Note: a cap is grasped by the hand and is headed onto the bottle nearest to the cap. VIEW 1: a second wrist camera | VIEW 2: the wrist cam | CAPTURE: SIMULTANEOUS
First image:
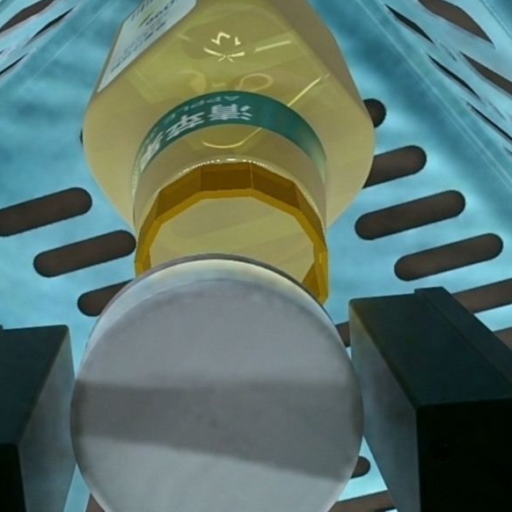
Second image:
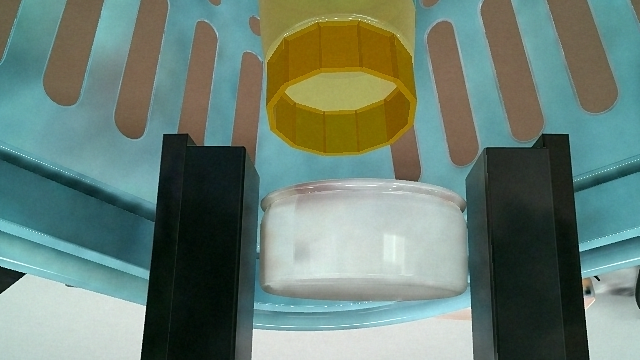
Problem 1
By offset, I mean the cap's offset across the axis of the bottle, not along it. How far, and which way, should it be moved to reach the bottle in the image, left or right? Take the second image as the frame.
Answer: 3.3 mm left

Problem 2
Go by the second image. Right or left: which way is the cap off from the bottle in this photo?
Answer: It's off to the right.

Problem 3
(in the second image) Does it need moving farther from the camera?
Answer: Yes.

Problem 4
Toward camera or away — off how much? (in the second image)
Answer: 4.3 mm toward the camera.

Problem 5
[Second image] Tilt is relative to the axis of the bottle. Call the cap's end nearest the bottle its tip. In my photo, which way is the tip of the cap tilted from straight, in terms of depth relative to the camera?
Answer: Toward the camera

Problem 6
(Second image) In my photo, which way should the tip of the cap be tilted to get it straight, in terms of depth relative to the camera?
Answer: Away from the camera

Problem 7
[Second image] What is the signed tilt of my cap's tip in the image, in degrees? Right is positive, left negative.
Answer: 3°

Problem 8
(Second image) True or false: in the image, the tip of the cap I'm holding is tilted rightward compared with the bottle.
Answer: True

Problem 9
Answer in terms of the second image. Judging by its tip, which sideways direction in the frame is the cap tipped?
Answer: Right
